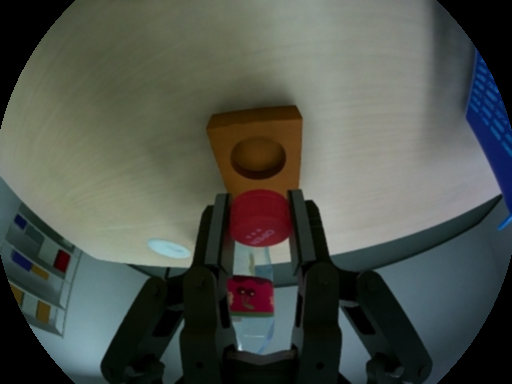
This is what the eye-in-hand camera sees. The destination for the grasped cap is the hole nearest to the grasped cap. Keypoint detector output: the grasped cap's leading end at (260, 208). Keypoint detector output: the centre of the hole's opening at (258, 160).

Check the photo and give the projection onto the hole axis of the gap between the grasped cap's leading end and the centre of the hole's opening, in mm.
35 mm
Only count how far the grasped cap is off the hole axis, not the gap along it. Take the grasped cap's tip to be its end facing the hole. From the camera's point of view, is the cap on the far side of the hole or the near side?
The far side
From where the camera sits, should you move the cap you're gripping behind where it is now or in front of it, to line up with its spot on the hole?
In front
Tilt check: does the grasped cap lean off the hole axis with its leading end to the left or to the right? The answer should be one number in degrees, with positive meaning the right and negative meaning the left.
0
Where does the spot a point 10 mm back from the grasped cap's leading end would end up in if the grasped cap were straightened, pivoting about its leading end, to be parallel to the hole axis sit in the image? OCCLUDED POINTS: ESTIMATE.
(260, 226)
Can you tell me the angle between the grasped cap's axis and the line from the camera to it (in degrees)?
53 degrees
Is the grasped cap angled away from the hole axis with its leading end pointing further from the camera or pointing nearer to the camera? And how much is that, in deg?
further, 1 degree
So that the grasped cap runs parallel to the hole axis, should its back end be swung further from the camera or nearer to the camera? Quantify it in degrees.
further, 1 degree
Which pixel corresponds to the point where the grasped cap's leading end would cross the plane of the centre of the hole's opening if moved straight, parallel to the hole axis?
(258, 163)
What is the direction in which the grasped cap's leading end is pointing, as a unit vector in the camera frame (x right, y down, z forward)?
[0.00, -0.74, 0.67]
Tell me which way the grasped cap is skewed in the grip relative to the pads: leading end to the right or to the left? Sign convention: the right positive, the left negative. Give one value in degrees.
0
